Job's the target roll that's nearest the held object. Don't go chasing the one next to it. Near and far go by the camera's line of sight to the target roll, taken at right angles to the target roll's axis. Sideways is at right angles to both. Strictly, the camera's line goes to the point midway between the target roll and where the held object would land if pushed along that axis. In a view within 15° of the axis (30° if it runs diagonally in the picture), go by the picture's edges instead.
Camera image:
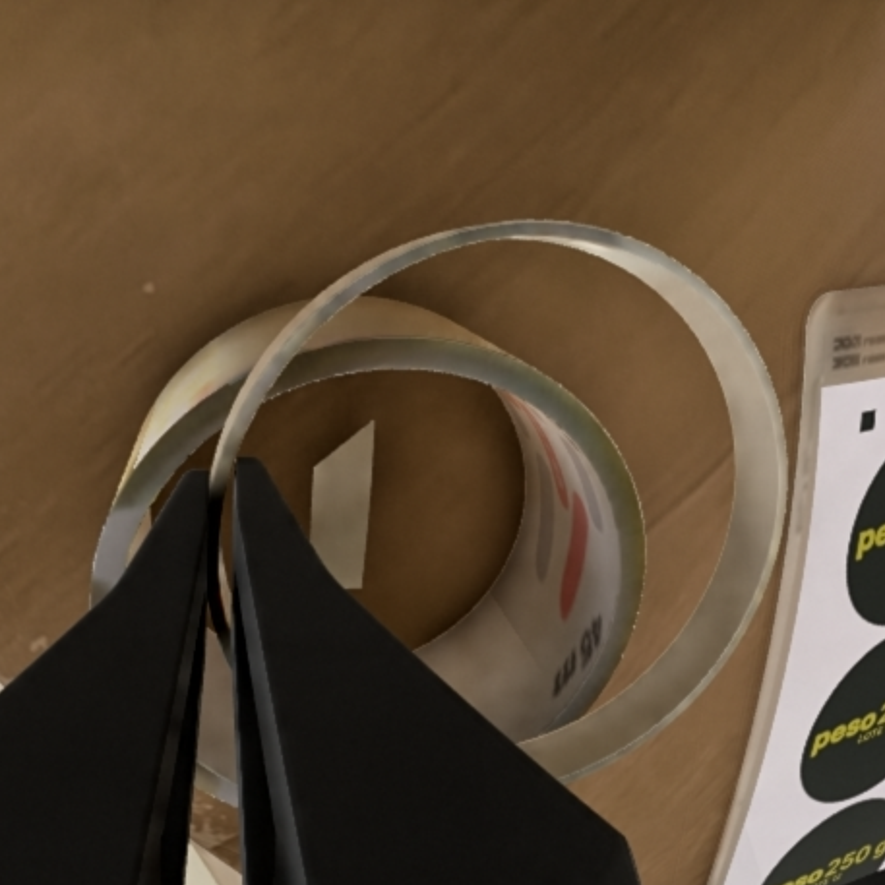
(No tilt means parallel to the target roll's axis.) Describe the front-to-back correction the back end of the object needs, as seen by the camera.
Leaning away from the camera
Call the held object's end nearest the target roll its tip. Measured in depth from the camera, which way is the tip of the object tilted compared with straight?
Away from the camera
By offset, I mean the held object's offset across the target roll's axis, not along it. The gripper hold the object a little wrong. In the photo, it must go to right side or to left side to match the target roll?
Left side
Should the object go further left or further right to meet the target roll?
left
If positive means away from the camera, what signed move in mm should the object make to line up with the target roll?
+8.0 mm
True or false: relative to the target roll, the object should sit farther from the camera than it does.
True
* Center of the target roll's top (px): (381, 617)
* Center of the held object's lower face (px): (500, 516)
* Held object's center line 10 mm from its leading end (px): (521, 535)
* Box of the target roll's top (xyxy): [89, 335, 647, 827]
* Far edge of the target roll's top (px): (490, 793)
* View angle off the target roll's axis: 29.7 deg
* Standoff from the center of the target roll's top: 5.0 mm
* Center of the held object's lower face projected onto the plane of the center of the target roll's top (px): (490, 504)
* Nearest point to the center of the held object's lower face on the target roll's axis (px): (387, 632)
